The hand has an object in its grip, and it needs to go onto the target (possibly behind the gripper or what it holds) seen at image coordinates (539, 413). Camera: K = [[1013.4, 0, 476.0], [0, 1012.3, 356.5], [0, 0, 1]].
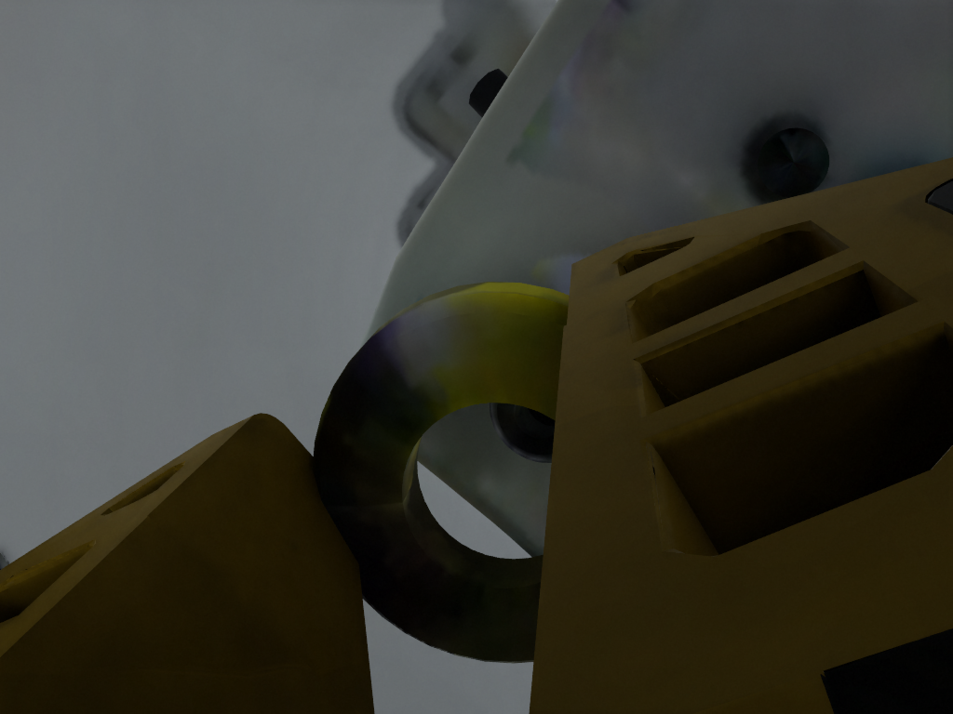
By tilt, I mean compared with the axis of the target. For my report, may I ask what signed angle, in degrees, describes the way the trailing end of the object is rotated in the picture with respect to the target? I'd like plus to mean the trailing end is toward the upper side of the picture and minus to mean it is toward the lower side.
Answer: -8.9°
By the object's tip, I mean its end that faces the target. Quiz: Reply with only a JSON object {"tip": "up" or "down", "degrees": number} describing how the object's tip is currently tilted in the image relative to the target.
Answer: {"tip": "up", "degrees": 8.9}
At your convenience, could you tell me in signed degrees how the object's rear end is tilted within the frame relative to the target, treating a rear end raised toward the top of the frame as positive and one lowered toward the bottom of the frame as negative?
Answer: -8.9°
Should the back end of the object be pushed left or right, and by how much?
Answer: Left, 4.9°
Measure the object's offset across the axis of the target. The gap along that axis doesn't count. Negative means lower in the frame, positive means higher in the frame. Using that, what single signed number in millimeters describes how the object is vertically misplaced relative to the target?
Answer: -2.2 mm
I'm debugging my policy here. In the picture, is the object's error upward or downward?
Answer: Downward
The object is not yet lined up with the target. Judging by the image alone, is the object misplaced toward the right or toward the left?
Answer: Toward the left
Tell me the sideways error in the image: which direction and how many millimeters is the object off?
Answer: Left, 0.6 mm
